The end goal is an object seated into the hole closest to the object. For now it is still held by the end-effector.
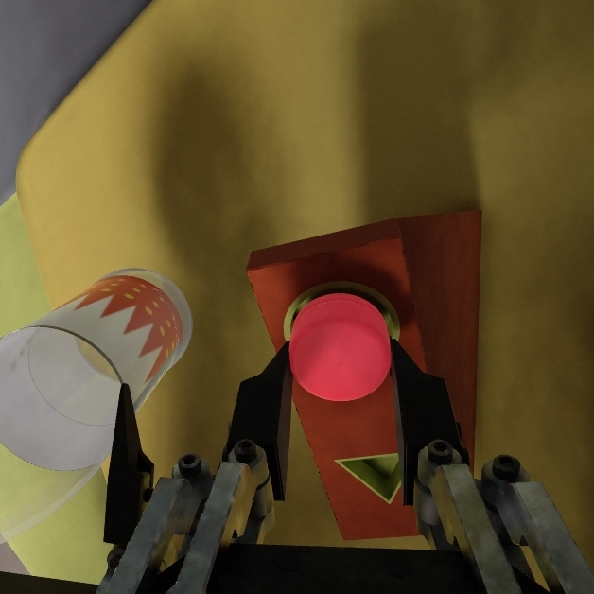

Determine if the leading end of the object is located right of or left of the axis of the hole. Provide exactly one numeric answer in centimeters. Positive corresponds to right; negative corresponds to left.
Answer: -0.05

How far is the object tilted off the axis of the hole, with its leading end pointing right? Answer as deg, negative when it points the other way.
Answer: 0

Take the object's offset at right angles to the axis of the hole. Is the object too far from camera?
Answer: No

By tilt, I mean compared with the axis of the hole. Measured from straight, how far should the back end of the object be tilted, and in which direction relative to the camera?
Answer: 4°, away from the camera

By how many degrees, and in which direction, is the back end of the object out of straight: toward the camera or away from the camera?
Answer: 4°, toward the camera
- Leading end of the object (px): [339, 334]
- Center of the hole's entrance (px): [340, 331]
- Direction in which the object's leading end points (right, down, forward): [0.16, -0.48, 0.86]
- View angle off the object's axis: 31°
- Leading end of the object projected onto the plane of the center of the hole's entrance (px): [339, 325]
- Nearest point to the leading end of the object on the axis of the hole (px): [340, 339]
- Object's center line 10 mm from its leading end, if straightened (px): [338, 352]
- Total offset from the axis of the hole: 0.22 cm
